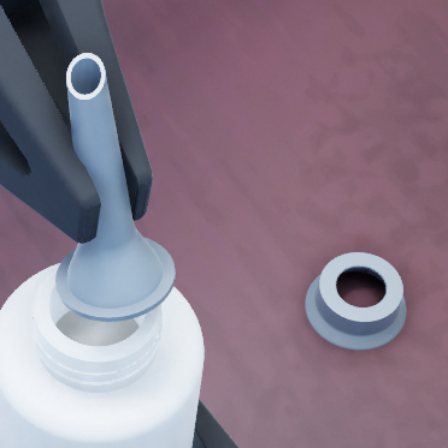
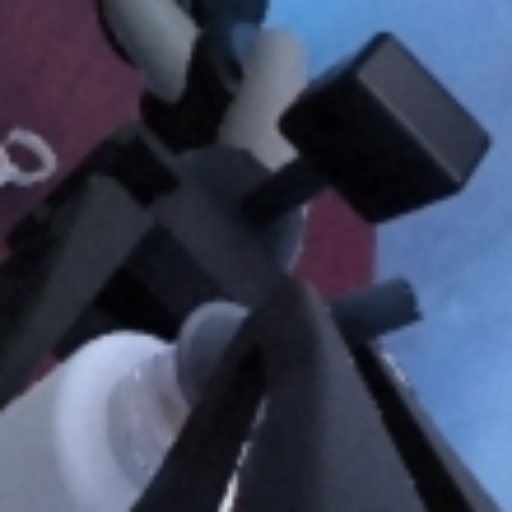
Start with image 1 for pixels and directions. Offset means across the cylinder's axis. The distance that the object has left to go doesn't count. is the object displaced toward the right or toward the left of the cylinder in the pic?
toward the right

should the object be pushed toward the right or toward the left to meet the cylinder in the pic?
toward the left

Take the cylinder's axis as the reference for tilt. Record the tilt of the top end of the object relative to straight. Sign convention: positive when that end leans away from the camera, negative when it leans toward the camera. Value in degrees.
13°

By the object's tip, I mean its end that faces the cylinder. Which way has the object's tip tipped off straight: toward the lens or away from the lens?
Toward the lens, by 13°.

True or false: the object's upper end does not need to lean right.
false
